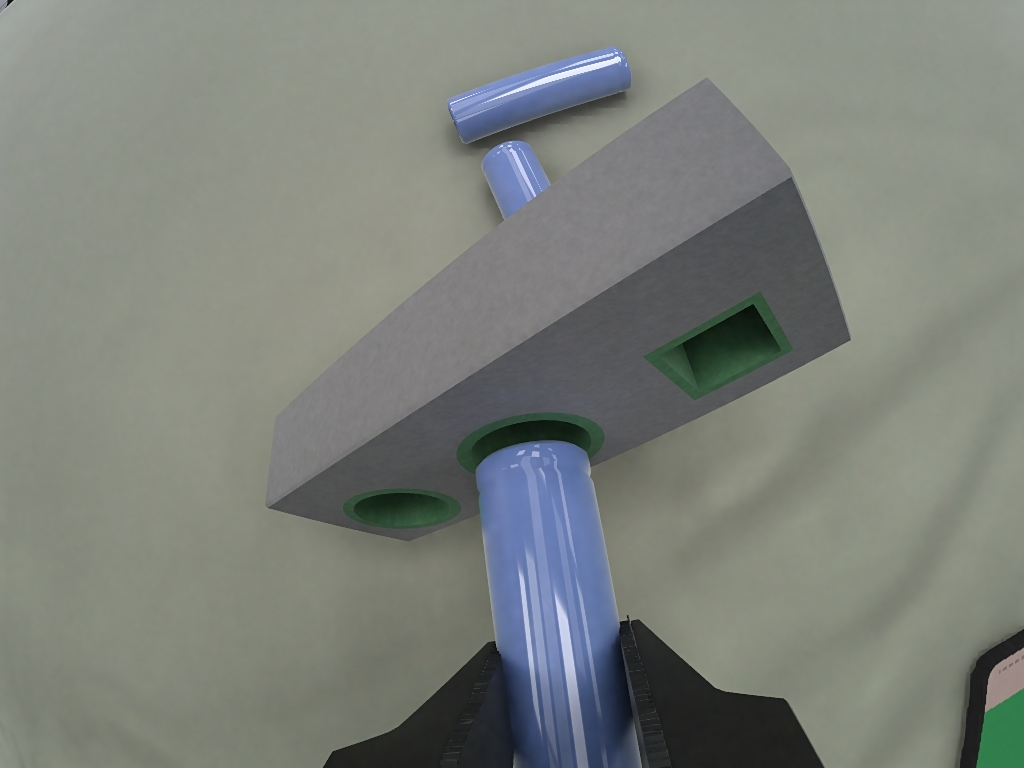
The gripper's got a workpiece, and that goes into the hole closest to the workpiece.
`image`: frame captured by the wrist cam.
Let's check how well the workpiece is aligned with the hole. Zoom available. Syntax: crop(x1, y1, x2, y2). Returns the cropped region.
crop(250, 248, 770, 768)
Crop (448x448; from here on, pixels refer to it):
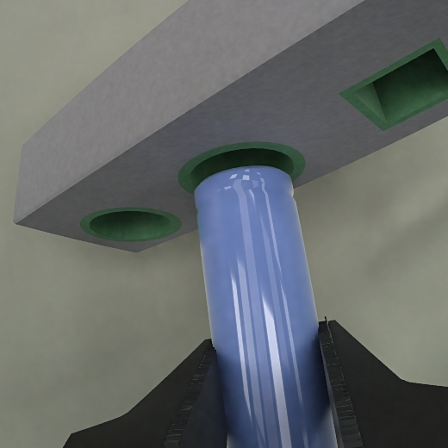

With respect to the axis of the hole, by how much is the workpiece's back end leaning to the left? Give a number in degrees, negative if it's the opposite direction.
-1

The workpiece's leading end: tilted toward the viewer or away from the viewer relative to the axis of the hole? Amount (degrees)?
4° toward

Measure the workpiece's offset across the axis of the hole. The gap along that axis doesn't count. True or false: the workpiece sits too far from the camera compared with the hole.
False

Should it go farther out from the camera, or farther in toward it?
Farther out from the camera, 2.4 mm.

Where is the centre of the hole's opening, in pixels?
(242, 174)

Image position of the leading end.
(242, 183)

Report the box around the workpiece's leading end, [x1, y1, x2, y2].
[193, 163, 289, 199]

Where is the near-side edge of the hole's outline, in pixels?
(238, 149)

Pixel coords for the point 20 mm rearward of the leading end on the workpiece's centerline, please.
(258, 290)

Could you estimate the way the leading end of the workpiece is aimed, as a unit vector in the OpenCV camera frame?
[-0.13, -0.86, 0.49]

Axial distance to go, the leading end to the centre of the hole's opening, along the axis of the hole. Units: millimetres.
2.9 mm

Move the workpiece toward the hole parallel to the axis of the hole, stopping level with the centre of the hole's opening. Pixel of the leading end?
(240, 169)

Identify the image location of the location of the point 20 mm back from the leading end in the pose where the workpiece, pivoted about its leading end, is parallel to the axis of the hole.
(256, 289)

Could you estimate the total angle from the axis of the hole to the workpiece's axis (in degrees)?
4
